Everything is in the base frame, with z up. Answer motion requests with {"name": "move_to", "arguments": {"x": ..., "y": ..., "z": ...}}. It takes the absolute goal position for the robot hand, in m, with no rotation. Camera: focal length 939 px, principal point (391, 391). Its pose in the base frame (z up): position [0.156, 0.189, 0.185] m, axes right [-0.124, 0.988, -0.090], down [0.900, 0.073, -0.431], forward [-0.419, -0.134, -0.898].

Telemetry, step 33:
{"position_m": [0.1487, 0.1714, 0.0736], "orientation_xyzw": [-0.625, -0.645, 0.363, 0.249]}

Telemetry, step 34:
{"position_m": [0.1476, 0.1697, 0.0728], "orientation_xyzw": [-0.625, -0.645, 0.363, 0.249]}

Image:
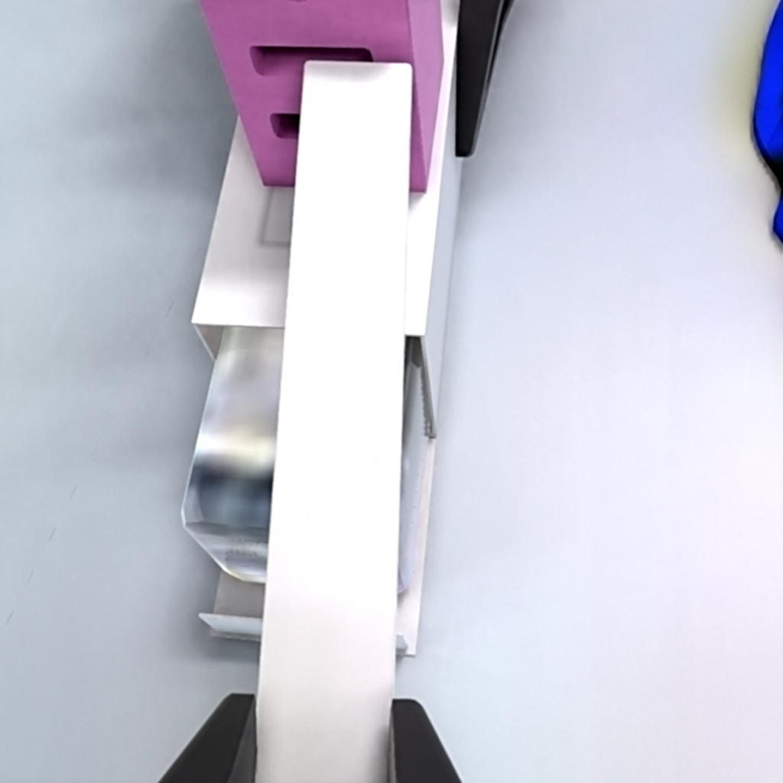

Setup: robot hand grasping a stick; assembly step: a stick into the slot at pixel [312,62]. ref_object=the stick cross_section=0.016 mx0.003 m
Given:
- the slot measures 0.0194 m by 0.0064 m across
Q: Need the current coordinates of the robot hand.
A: [0.1476, 0.1697, 0.0728]

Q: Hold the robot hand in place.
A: {"name": "move_to", "arguments": {"x": 0.1476, "y": 0.1697, "z": 0.0728}}

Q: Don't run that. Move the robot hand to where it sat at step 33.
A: {"name": "move_to", "arguments": {"x": 0.1487, "y": 0.1714, "z": 0.0736}}
